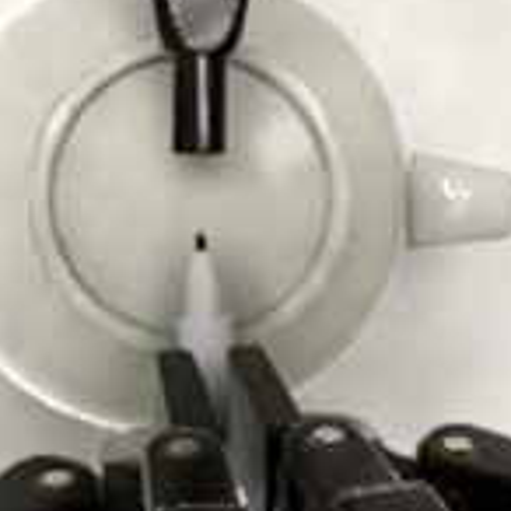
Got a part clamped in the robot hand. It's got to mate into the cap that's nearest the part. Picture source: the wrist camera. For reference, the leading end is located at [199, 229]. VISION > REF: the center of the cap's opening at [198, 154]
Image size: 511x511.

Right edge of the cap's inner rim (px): [219, 155]
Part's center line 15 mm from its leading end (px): [204, 310]
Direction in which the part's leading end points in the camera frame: [-0.06, -0.99, -0.14]
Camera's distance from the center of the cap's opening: 17.4 cm
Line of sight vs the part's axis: 90 degrees
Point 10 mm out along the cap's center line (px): [198, 208]
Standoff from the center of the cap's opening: 13.9 mm
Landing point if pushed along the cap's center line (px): [200, 154]

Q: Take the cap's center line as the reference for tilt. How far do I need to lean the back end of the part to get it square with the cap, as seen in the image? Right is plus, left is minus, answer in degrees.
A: -4°

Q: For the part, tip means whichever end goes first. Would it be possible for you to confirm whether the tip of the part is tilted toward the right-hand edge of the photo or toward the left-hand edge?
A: It is tilted toward the left-hand edge.

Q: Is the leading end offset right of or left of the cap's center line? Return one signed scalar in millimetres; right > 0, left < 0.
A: 0.3
